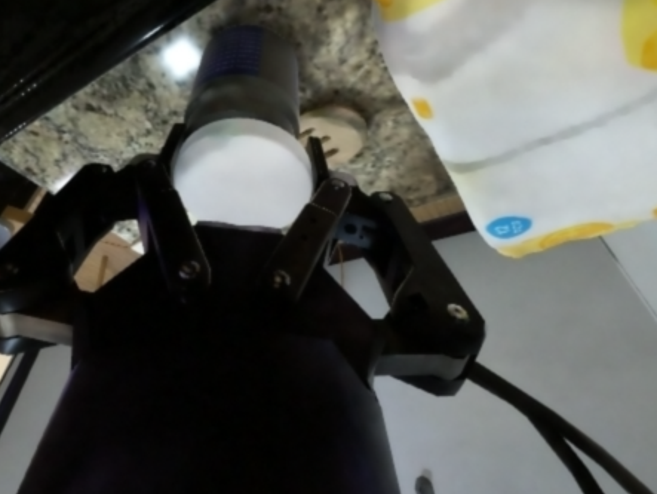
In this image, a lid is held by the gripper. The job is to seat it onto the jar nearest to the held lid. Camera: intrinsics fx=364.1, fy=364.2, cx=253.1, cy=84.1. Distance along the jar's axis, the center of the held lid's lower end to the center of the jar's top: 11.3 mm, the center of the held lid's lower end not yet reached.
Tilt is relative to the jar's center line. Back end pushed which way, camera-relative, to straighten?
Away from the camera.
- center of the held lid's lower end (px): (244, 172)
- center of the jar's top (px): (238, 153)
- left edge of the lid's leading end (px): (176, 163)
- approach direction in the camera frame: [0.08, -0.61, 0.79]
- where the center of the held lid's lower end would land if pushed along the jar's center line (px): (246, 154)
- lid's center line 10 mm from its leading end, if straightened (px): (241, 189)
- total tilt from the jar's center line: 7°
